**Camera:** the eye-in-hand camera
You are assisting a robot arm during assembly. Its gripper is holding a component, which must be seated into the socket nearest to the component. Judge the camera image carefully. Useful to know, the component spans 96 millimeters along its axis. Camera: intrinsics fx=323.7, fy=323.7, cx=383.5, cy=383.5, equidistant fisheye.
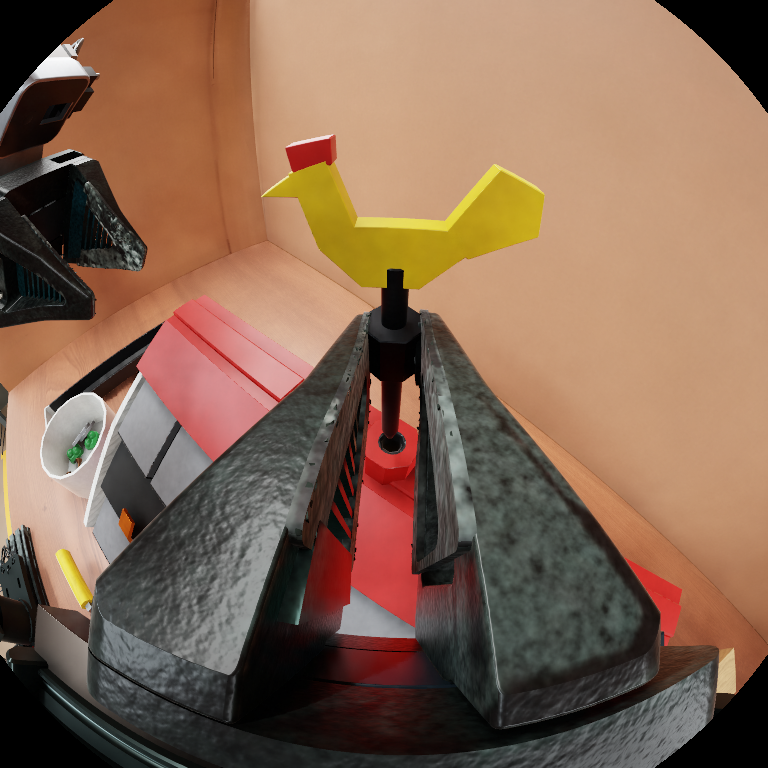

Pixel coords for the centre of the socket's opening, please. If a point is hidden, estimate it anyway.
(392, 442)

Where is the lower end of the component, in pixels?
(389, 436)

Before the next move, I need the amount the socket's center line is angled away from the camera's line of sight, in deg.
29°

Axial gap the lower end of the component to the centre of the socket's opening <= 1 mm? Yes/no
no

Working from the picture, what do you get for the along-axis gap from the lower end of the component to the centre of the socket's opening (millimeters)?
8 mm

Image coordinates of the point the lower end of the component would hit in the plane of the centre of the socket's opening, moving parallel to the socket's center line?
(388, 446)

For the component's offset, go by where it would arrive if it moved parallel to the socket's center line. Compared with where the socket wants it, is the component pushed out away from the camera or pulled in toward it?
Pulled in

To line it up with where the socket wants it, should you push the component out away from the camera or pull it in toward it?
Push out

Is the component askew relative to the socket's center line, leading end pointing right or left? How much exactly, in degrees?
right, 4°

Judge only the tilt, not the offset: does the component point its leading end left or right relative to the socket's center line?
right

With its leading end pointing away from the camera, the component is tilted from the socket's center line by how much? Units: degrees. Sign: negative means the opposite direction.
1

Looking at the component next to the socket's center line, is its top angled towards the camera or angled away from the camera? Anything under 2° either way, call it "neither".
neither

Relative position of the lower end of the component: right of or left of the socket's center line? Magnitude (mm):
left, 1 mm

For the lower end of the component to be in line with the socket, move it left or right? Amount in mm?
right, 1 mm
